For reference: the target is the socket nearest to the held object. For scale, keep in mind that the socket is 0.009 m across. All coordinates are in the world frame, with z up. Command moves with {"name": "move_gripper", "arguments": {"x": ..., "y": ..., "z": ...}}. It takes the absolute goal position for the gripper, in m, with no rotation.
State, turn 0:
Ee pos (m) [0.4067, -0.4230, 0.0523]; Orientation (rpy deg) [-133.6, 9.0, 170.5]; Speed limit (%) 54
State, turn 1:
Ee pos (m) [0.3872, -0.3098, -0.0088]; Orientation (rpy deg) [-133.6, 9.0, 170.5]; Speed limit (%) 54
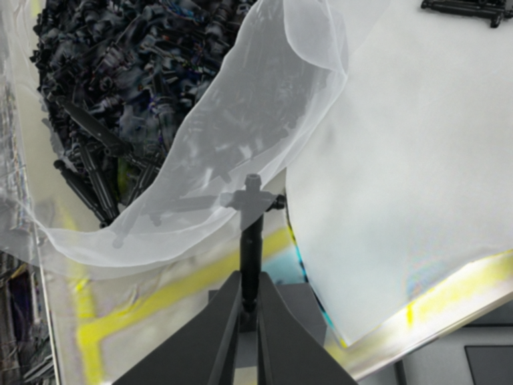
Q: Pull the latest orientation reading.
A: [-133.6, 9.0, 170.5]
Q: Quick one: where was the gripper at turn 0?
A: [0.4067, -0.4230, 0.0523]
